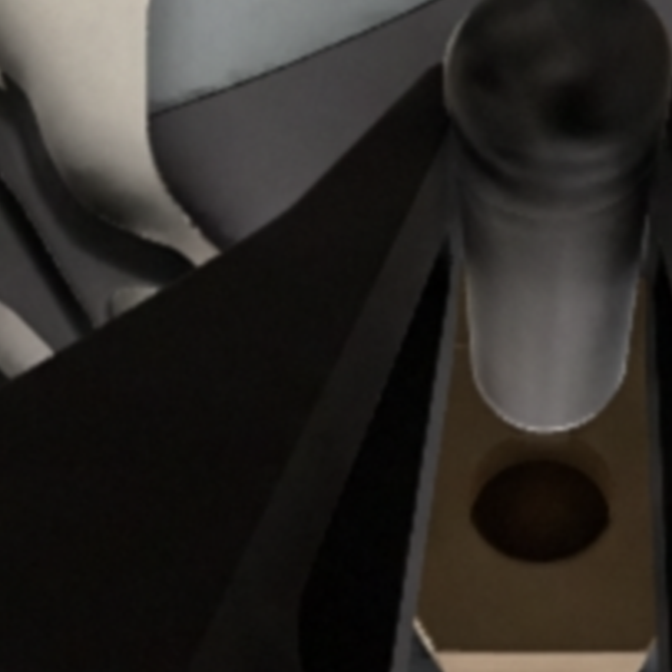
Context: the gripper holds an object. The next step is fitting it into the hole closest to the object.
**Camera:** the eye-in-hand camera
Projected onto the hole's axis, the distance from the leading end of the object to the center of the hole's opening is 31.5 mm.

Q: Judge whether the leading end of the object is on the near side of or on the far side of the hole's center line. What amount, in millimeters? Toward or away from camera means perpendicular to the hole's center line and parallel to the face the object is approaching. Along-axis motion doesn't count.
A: 4.7 mm to the far side

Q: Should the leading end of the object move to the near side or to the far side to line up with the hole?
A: Near side

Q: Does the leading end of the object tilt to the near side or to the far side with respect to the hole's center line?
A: Near side

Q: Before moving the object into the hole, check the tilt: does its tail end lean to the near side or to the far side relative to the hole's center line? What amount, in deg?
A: 4° to the far side

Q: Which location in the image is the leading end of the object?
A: [546, 377]

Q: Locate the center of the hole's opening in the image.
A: [541, 495]

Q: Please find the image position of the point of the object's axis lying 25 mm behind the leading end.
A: [548, 268]

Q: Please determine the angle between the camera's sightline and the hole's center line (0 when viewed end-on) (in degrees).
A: 16

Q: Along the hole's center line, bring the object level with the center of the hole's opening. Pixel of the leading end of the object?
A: [541, 462]

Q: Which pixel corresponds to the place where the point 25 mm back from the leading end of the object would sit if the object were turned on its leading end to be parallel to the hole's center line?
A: [551, 283]

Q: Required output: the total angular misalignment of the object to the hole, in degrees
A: 4
